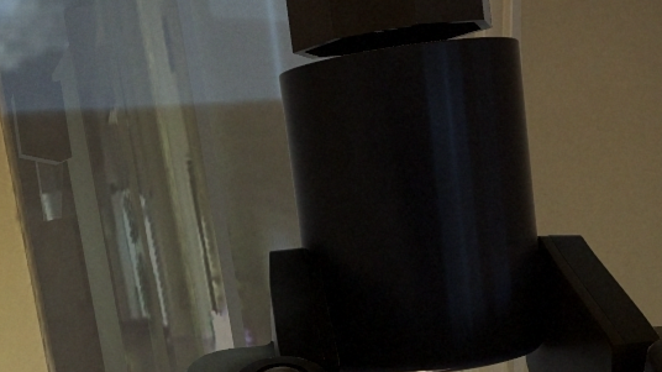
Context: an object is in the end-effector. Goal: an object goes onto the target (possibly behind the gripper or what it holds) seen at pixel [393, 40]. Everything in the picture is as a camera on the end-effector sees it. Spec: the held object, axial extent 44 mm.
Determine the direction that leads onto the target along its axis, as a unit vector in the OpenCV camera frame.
[-0.14, -0.98, -0.11]

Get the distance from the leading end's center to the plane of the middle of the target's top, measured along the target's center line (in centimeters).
0.25

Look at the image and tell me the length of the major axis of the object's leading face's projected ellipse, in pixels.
242

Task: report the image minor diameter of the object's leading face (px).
24

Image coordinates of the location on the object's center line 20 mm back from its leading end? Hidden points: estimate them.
x=412, y=196

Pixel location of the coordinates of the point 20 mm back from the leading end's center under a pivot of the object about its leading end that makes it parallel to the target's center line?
x=413, y=196

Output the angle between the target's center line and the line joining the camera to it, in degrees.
84

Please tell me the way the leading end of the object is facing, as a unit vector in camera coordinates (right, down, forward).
[-0.13, -0.99, -0.11]

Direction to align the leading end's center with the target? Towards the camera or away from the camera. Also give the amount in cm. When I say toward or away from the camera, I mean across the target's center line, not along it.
0.20 cm towards

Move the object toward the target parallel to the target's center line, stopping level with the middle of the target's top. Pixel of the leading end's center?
x=394, y=41

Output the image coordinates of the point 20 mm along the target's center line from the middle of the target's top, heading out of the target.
x=410, y=180

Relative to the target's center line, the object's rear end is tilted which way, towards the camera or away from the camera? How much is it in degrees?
0°

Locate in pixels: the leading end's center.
x=396, y=59

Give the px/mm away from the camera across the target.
0.8
